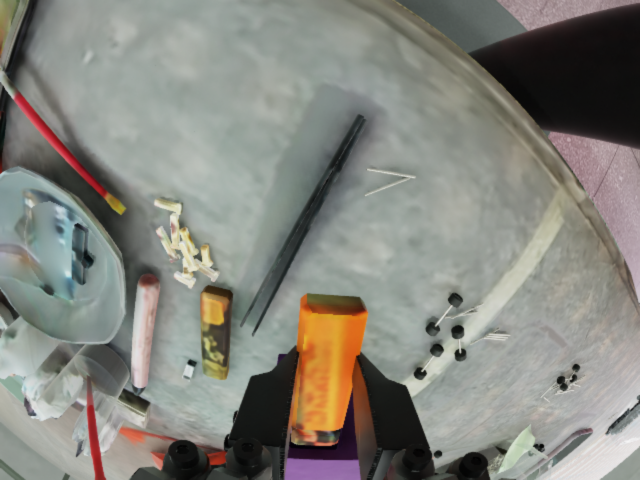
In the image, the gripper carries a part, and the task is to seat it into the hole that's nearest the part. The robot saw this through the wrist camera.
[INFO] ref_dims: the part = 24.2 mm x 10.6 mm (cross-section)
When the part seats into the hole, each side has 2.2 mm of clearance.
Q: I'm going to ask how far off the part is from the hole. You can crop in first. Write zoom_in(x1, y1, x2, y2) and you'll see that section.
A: zoom_in(200, 250, 430, 480)
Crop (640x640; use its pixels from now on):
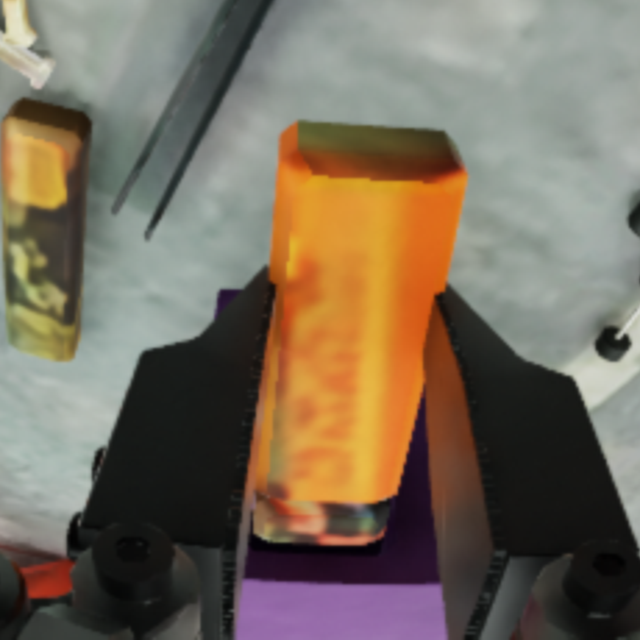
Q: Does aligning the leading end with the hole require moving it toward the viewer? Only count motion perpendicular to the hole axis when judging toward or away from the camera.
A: No
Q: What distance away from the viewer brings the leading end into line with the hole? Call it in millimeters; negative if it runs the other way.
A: 2
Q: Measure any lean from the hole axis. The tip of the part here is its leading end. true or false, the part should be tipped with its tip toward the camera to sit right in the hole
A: false
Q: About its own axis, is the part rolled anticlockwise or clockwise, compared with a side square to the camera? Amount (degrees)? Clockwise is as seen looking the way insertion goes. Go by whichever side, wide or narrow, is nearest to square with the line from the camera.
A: Anticlockwise, 8.5°
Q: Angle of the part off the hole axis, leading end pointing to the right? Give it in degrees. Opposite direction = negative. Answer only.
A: -2.1
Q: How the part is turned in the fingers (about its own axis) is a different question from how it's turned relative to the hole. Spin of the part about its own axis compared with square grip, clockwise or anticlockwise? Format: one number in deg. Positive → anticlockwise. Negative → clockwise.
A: 3.6
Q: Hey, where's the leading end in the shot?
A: (316, 527)
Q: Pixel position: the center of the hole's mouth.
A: (318, 520)
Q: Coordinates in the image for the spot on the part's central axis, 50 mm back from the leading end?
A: (347, 333)
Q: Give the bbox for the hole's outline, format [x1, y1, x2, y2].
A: [240, 484, 396, 555]
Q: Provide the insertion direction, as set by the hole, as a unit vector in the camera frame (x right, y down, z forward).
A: [-0.06, 0.92, 0.39]
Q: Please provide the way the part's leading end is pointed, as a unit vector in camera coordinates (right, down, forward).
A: [-0.10, 0.96, 0.27]
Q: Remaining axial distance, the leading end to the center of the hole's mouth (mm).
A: 2 mm
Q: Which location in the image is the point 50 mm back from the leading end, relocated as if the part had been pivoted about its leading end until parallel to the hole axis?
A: (332, 360)
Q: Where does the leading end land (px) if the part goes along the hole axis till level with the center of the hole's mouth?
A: (316, 531)
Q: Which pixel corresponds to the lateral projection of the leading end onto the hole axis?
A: (319, 516)
